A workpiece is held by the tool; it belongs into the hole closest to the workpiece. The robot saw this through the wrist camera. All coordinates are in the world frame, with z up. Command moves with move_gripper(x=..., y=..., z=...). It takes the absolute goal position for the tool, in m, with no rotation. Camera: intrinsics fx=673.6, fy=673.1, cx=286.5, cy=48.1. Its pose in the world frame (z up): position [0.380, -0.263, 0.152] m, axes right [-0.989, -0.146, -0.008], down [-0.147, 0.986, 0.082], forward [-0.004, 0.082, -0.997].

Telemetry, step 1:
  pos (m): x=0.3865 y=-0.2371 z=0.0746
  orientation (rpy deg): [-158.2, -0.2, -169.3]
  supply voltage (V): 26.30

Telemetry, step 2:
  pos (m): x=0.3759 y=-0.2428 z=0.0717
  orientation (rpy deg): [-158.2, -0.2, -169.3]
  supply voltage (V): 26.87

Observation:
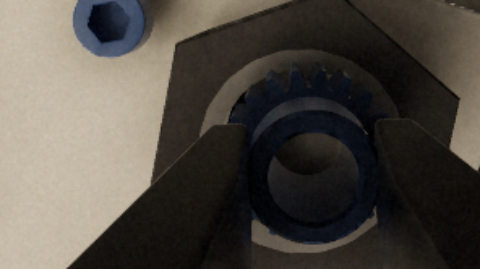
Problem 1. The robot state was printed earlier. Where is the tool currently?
x=0.3759 y=-0.2428 z=0.0717
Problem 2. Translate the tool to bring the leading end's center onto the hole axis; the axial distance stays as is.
move_gripper(x=0.3762, y=-0.2405, z=0.0717)
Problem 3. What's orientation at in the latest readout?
[-158.2, -0.2, -169.3]
